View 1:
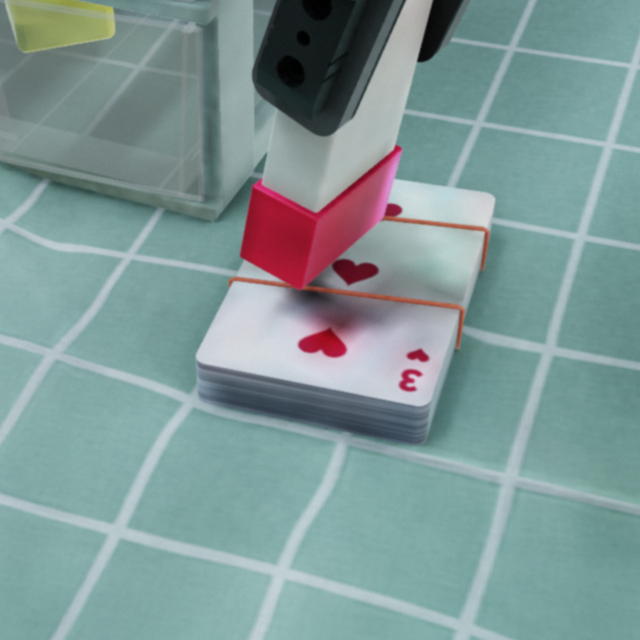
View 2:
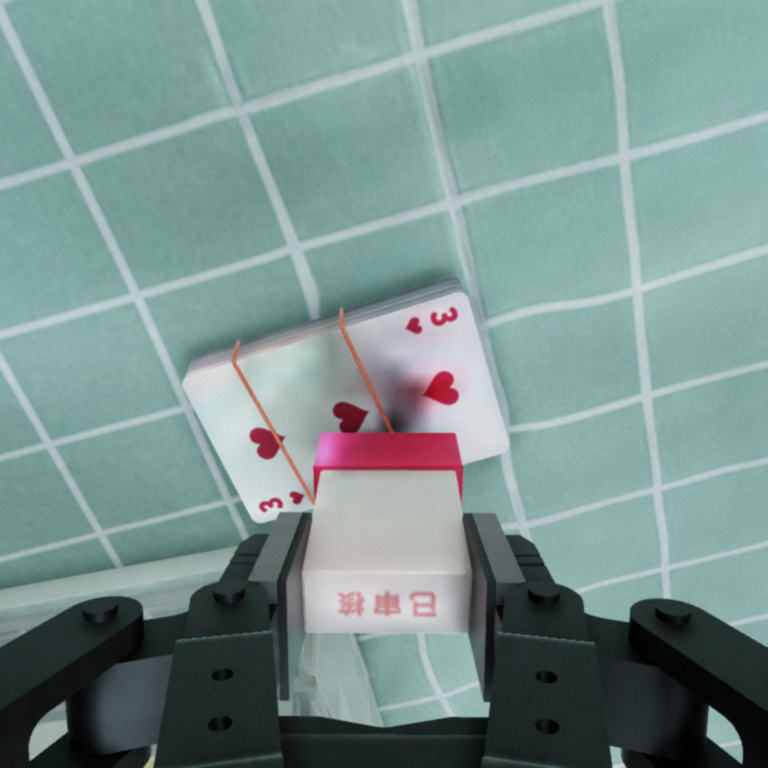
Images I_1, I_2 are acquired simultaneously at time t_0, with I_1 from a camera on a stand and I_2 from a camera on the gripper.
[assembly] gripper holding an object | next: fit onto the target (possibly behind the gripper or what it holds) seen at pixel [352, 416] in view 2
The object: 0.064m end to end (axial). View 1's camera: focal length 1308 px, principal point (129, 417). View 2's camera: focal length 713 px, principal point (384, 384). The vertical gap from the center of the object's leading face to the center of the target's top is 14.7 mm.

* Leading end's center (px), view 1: (312, 237)
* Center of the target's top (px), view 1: (353, 272)
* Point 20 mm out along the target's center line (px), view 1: (357, 206)
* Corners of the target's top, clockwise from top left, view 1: (288, 162), (500, 193), (434, 410), (189, 361)
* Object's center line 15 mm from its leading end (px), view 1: (324, 186)
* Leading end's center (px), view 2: (388, 460)
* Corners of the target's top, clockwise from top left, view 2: (176, 377), (465, 284), (512, 452), (255, 528)
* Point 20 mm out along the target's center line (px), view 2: (353, 454)
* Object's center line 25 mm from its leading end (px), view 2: (388, 505)
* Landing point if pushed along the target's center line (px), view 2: (385, 432)
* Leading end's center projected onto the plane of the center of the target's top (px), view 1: (311, 285)
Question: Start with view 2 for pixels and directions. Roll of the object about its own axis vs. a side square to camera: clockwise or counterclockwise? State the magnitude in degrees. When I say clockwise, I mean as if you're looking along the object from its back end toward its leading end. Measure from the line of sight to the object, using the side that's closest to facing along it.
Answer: 1° counterclockwise
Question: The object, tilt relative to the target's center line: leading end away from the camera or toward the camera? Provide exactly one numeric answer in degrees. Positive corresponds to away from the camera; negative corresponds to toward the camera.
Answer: 8
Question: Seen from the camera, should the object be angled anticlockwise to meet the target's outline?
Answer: Yes
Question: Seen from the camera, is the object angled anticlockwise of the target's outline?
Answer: No
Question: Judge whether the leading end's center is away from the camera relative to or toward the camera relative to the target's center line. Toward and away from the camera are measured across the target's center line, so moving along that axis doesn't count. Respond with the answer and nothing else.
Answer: Away
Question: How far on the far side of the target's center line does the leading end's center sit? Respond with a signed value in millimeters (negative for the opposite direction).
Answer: 6.5
